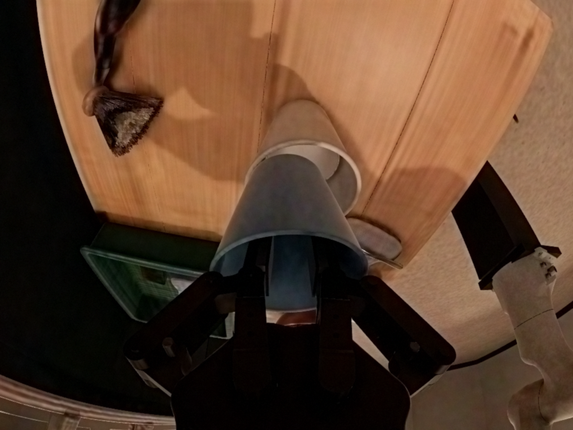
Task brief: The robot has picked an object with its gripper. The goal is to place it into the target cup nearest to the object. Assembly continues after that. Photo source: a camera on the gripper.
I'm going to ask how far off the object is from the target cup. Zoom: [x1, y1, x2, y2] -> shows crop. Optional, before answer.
[100, 10, 450, 360]
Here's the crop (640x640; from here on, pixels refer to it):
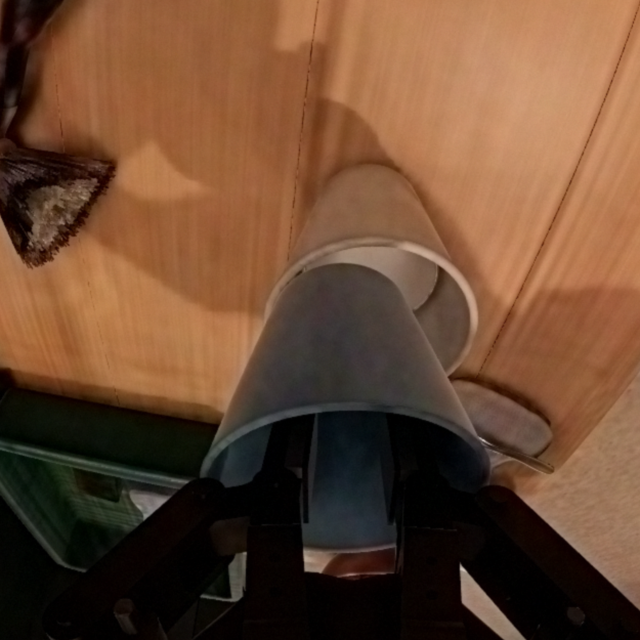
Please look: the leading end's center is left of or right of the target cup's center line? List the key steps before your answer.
Leading end at (340, 314), target cup at (370, 334)
Gap along the axis ≈ 6.5 mm
Pushed straight in, it lands at (341, 304)
Its miss has a component of 29.9 px left
Scale that way ≈ 2.44 px/mm
Offset = 29.9 / 2.44 = 12.3 mm
Answer: Left
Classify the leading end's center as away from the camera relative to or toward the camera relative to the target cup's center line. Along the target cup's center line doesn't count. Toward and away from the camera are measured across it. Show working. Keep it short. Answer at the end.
Leading end at (340, 314), target cup at (370, 334)
Gap along the axis ≈ 6.5 mm
Pushed straight in, it lands at (341, 304)
Its miss has a component of 29.9 px toward the camera
Scale that way ≈ 1.84 px/mm
Offset = 29.9 / 1.84 = 16.2 mm
Answer: Toward
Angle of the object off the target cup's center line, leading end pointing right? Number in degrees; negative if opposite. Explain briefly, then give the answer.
Leading end at (340, 314)
50 mm back along its center line: (343, 415)
If it were straight, that would be at (334, 416)
The difference has a component of 8.5 px right
At about 3.13 px/mm, that's 8.5 / 3.13 = 2.7 mm
Its tail end leans asin(2.7 / 50) = 3° that way, so its leading end points left
Answer: -3
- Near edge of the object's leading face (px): (340, 260)
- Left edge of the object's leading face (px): (275, 316)
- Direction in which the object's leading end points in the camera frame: [-0.02, -0.73, 0.68]
